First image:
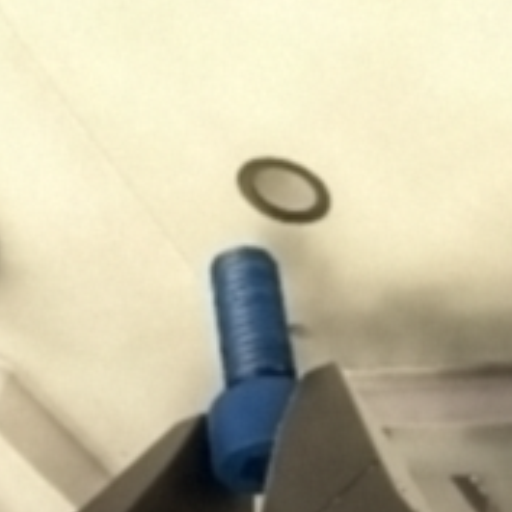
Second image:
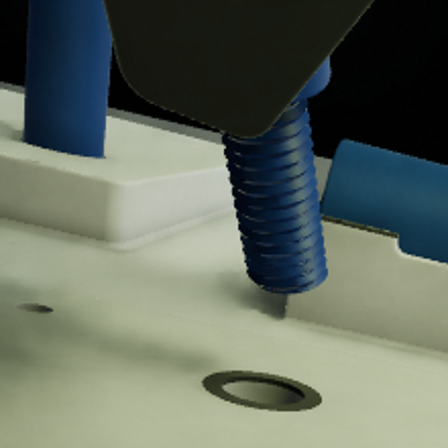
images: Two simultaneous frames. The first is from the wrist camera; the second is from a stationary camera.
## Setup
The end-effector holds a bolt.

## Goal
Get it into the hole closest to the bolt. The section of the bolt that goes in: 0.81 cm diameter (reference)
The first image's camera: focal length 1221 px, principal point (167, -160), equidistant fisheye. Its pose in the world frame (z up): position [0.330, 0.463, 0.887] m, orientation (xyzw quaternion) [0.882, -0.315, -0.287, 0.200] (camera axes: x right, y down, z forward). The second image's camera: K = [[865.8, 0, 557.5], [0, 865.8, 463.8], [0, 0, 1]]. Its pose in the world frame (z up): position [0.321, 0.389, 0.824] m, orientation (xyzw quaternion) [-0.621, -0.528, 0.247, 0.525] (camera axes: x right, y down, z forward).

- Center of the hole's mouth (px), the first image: (283, 191)
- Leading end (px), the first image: (243, 266)
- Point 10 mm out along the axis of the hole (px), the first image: (257, 250)
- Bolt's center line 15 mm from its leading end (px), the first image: (259, 367)
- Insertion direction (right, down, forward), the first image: [0.38, -0.53, 0.76]
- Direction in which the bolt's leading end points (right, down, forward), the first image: [-0.07, -0.51, 0.86]
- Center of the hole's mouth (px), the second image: (263, 390)
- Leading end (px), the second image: (288, 273)
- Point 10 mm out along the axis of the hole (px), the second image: (276, 301)
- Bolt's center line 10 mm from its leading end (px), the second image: (274, 186)
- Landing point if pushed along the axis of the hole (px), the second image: (271, 390)
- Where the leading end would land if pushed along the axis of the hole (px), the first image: (278, 188)

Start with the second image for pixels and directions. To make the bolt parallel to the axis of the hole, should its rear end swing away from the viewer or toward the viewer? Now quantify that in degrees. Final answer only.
Away, 23°

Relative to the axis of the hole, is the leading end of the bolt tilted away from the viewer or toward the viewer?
Away

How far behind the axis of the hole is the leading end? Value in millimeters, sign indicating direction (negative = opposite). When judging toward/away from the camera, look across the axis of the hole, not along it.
0.2

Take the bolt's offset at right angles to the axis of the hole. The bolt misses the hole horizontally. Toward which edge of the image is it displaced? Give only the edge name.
right

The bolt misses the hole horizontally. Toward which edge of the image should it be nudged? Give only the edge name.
left

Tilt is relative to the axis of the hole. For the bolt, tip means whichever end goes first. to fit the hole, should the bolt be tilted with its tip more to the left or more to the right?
left

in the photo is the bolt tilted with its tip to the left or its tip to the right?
right
